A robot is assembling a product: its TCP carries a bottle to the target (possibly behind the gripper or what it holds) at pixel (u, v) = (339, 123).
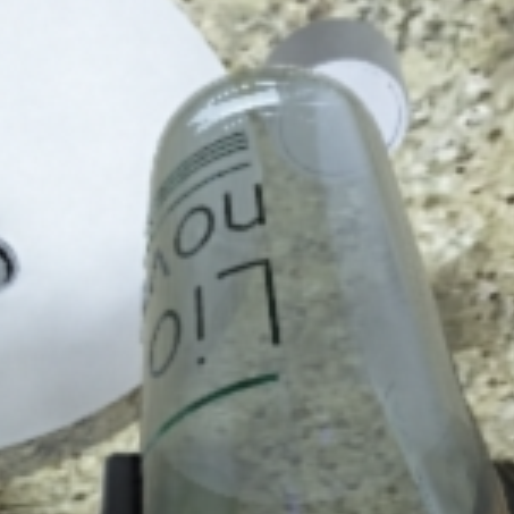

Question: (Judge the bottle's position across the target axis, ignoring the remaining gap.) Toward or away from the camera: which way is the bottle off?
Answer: Away from the camera

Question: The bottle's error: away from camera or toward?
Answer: Away from the camera.

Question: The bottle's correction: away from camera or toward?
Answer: Toward the camera.

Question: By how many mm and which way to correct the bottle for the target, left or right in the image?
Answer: 19.2 mm right

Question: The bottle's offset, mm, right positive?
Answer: -19.2 mm

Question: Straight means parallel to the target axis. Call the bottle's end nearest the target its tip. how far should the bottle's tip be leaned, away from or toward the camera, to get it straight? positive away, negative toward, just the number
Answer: +5°

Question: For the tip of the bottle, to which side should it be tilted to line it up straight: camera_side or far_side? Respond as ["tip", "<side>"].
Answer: ["tip", "far_side"]
